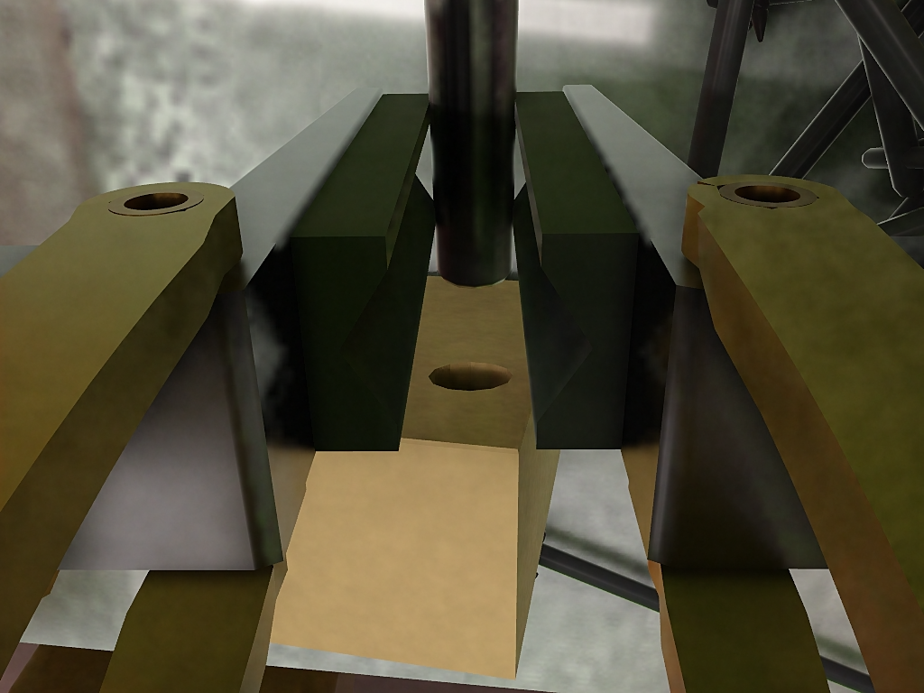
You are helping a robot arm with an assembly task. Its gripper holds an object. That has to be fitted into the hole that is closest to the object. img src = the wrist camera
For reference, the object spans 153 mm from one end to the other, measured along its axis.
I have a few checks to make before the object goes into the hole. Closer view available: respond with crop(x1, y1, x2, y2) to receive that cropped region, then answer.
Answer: crop(260, 0, 720, 460)
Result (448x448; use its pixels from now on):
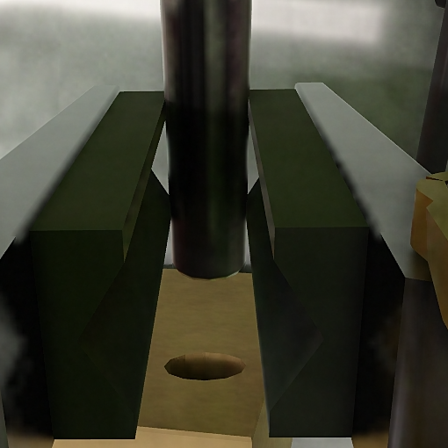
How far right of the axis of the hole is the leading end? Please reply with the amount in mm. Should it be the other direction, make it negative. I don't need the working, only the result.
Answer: 0.9
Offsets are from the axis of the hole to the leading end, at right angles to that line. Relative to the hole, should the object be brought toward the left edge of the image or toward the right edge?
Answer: It should be brought toward the left edge.
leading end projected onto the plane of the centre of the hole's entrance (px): [209, 361]
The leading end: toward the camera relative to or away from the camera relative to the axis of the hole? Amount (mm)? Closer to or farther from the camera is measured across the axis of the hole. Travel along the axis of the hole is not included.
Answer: away, 1.7 mm
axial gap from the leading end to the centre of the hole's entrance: 17.9 mm
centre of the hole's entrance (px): [205, 365]
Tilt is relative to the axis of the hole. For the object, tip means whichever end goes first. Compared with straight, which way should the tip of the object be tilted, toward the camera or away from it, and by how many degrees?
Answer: Toward the camera, 15°
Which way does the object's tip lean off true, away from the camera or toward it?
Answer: Away
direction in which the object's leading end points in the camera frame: [0.02, 0.78, 0.62]
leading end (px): [209, 268]
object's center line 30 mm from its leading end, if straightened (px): [207, 87]
